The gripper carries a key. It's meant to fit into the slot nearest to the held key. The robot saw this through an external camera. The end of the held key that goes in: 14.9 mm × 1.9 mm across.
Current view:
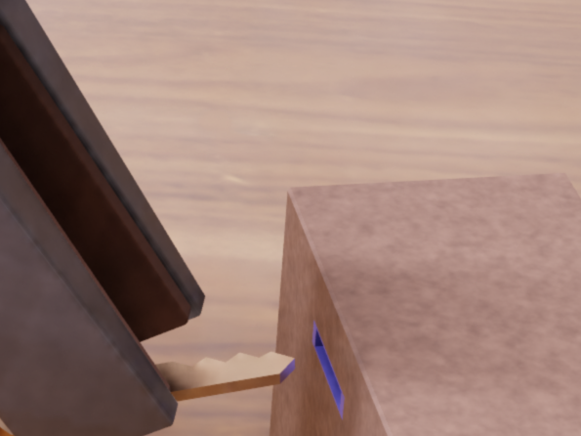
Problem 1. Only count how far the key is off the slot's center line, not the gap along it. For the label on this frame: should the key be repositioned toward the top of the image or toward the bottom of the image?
Bottom
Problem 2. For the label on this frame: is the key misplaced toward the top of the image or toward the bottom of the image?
Top
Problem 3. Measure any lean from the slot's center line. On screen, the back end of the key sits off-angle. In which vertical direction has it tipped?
Down
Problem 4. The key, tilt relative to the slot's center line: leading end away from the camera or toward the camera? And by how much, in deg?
3 degrees toward
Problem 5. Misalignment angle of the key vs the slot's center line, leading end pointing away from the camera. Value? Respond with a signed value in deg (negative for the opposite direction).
-3
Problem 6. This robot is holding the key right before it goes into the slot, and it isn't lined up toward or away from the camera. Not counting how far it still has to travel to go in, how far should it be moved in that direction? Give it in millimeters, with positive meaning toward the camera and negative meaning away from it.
-3.4 mm
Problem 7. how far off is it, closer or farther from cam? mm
closer, 3.4 mm
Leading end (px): [295, 364]
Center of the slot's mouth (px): [327, 368]
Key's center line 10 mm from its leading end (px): [228, 374]
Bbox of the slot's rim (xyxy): [314, 328, 341, 410]
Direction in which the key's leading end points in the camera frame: [0.98, -0.13, 0.12]
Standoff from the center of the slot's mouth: 5.6 mm
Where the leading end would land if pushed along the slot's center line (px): [332, 361]
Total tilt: 6 degrees
